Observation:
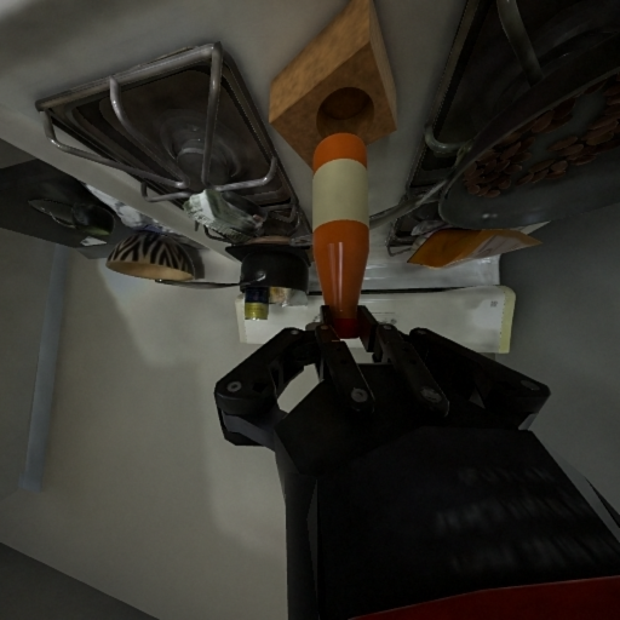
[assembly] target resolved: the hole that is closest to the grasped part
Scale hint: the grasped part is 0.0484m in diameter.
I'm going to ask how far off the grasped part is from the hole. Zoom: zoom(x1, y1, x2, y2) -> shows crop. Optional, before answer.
zoom(180, 0, 550, 370)
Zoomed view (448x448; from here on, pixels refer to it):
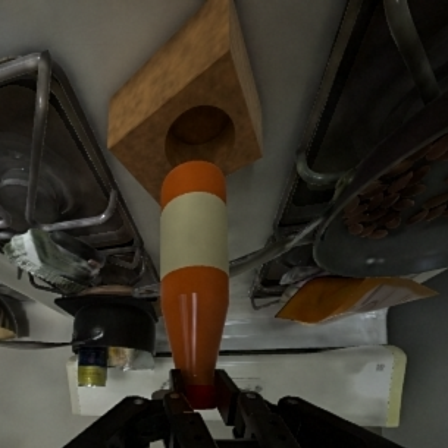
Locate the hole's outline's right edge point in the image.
(235, 140)
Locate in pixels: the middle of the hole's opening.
(199, 145)
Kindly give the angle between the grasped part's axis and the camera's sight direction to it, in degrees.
47°
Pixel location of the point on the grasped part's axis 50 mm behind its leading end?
(193, 250)
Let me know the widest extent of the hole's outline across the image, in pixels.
77 px
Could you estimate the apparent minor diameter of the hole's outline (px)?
65 px
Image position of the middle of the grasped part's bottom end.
(192, 188)
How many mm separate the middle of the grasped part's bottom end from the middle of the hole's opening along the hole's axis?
23.7 mm
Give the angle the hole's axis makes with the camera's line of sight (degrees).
43°
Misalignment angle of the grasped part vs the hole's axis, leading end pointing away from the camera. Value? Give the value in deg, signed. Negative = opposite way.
1
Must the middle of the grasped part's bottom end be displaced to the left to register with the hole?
no
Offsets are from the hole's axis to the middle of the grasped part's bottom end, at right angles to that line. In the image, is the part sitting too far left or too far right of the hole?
Left
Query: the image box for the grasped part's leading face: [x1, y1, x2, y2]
[162, 158, 224, 211]
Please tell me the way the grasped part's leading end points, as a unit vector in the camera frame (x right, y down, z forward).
[0.00, -1.00, 0.10]
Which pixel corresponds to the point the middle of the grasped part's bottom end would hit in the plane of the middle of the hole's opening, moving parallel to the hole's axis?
(192, 159)
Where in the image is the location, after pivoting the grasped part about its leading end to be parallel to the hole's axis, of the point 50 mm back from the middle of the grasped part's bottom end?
(192, 251)
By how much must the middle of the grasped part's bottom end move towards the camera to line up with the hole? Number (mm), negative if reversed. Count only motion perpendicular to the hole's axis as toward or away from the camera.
9.3
